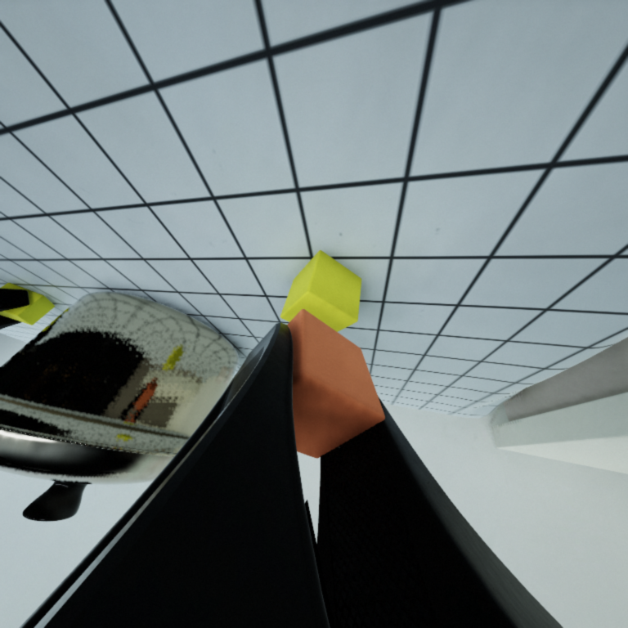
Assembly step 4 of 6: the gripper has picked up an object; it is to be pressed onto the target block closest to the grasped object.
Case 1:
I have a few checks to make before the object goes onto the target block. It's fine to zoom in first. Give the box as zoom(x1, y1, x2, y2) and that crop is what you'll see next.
zoom(180, 160, 470, 450)
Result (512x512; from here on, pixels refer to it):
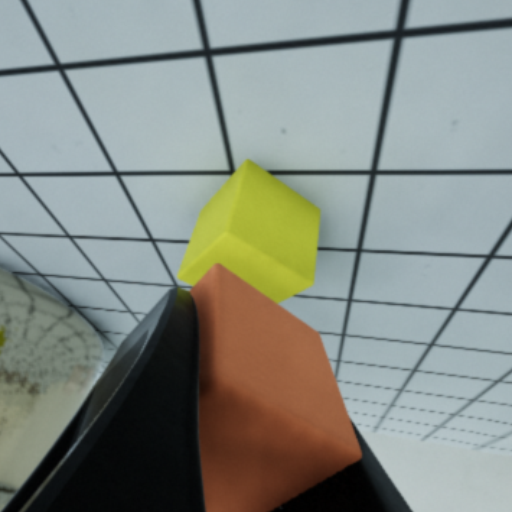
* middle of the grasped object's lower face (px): [228, 339]
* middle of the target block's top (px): [241, 282]
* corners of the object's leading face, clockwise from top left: [216, 259], [320, 332], [236, 399], [135, 346]
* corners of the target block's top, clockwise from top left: [174, 278], [224, 232], [315, 286], [252, 318]
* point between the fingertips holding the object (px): [224, 368]
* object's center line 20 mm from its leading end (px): [230, 405]
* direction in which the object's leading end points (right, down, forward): [-0.04, -0.53, 0.85]
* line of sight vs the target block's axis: 58°
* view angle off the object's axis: 43°
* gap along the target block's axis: 0.0261 m
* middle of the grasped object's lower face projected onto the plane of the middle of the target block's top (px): [246, 259]
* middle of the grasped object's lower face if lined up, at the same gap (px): [223, 356]
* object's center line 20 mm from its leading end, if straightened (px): [209, 420]
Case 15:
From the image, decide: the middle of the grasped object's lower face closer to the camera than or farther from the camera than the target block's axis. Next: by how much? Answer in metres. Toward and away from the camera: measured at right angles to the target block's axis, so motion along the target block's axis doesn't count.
0.0131 m closer
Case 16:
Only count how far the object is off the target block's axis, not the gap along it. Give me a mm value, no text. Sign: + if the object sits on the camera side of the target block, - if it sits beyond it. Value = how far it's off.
13.1
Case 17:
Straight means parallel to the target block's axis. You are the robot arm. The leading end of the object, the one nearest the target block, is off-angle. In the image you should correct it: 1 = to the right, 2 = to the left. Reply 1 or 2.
1
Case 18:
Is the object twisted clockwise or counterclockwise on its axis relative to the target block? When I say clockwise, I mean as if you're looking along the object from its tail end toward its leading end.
clockwise
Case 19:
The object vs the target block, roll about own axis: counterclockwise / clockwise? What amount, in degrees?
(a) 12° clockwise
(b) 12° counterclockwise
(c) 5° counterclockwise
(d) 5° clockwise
d
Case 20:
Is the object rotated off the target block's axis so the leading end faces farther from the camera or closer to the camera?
farther
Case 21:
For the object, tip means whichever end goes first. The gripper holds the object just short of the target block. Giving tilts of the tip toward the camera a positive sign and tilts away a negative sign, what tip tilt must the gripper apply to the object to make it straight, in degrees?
+25°
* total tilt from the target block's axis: 27°
